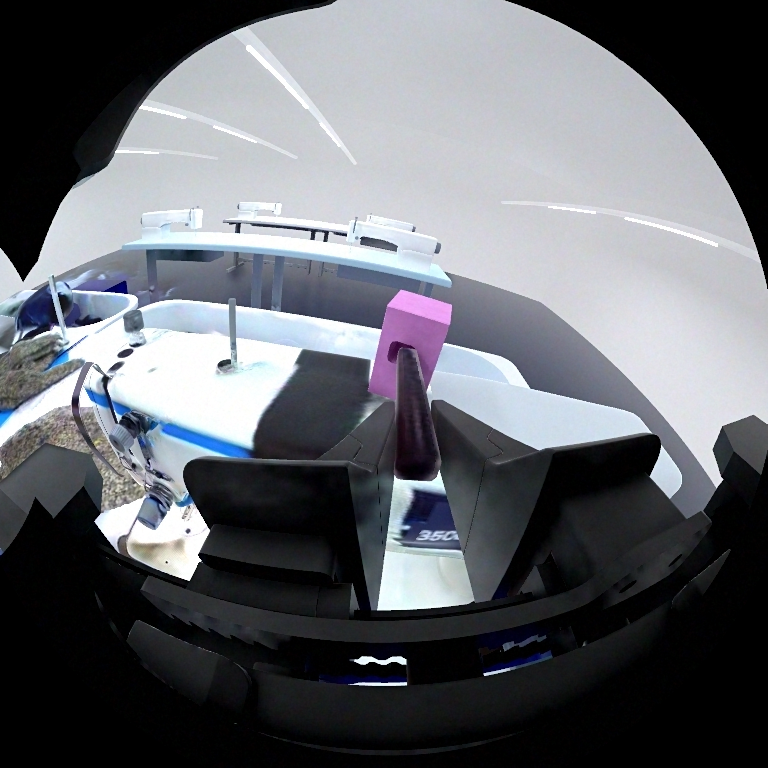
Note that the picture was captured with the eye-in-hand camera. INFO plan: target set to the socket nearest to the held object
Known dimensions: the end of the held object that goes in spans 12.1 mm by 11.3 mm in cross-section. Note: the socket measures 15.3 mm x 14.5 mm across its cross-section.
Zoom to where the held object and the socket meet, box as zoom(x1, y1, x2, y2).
zoom(340, 310, 440, 410)
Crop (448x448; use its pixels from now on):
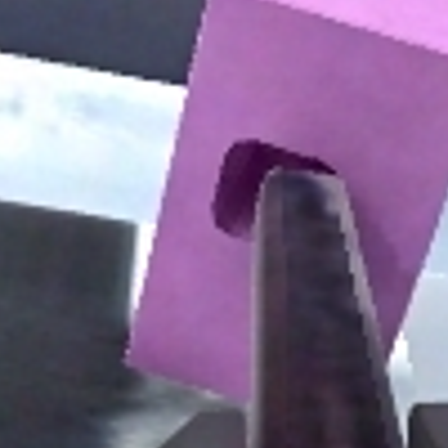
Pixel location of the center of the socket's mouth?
(274, 199)
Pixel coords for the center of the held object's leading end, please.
(299, 204)
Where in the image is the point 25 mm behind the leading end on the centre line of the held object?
(308, 300)
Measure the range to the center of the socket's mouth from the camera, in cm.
17.0 cm
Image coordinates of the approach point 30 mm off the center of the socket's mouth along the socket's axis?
(222, 313)
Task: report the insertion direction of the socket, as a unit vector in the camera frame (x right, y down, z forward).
[0.24, -0.51, 0.83]
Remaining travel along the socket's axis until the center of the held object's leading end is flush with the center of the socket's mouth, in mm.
2.9 mm
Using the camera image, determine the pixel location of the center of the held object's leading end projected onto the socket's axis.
(269, 208)
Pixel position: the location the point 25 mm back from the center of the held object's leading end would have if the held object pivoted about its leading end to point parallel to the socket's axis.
(259, 300)
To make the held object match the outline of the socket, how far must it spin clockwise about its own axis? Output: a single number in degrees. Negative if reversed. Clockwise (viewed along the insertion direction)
7
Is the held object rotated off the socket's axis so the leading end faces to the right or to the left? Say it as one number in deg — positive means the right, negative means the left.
-11
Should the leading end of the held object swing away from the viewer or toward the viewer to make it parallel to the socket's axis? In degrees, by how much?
5 degrees toward
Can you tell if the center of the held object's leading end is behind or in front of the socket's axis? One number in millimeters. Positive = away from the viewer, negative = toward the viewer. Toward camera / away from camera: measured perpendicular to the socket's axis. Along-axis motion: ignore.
-2.2
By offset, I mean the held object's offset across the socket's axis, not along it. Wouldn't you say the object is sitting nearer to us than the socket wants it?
Yes
